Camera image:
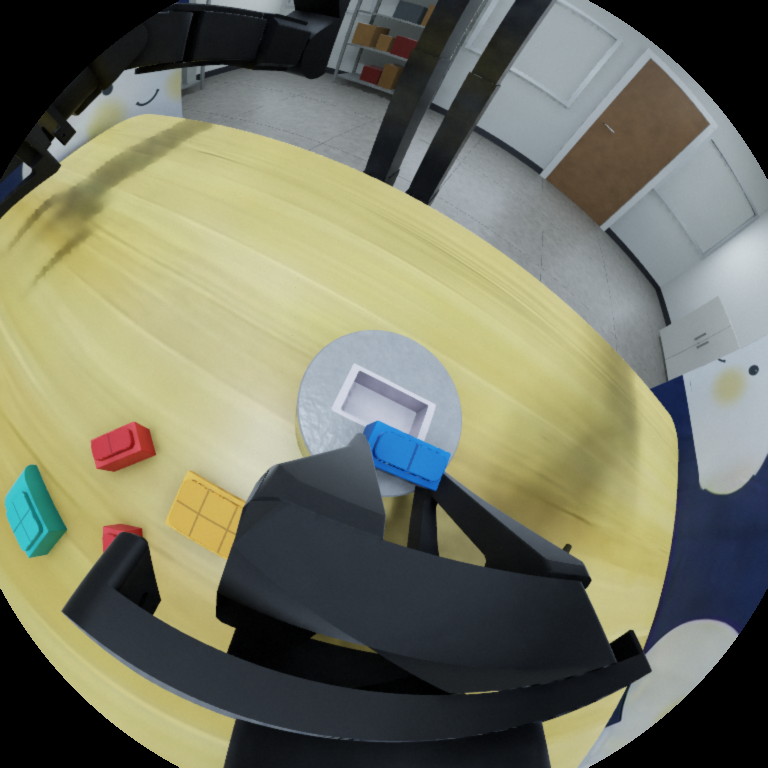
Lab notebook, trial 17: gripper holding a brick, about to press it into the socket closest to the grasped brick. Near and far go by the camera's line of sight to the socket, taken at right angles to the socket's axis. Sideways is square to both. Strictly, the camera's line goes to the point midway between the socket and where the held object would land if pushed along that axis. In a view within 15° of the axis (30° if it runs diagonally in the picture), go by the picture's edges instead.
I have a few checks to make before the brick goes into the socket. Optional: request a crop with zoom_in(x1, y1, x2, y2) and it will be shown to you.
zoom_in(280, 350, 550, 620)
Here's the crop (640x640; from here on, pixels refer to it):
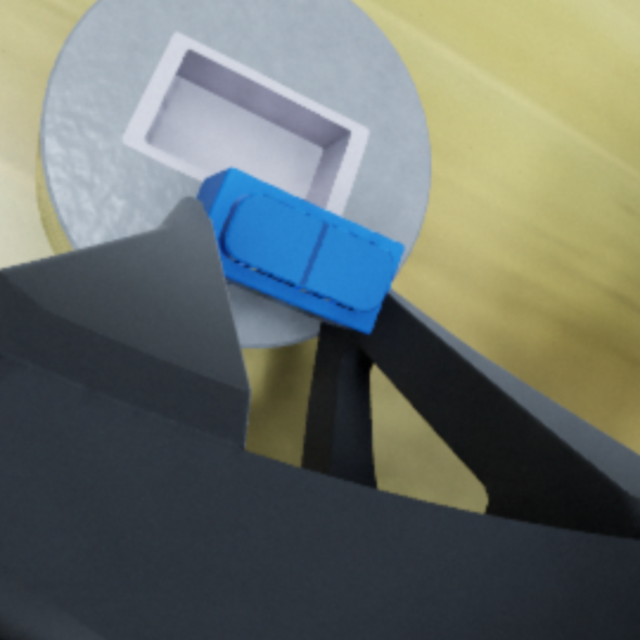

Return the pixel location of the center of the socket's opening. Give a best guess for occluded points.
(253, 136)

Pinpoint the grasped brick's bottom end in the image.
(268, 252)

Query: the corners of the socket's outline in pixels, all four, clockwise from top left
(187, 47), (352, 131), (319, 225), (143, 141)

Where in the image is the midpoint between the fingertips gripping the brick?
(264, 265)

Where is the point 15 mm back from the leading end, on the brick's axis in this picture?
(294, 253)

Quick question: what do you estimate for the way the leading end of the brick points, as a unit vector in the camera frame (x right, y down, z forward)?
[-0.25, 0.22, 0.94]

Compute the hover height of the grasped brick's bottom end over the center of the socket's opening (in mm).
3.9

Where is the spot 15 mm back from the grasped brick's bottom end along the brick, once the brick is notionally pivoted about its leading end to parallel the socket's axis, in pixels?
(299, 242)

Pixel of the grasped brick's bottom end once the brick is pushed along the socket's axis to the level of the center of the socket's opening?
(260, 254)

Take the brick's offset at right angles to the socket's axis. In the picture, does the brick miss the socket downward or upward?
It misses downward in the picture.

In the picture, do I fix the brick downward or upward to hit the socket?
Fix it upward in the picture.

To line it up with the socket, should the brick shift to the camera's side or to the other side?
the other side

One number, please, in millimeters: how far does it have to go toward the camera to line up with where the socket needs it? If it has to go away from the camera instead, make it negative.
-10.5 mm

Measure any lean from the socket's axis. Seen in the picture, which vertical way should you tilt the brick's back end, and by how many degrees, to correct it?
Up, 4°

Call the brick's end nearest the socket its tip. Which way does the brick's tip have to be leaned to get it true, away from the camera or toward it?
Toward

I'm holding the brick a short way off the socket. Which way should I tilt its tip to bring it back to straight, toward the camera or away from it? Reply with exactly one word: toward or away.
toward
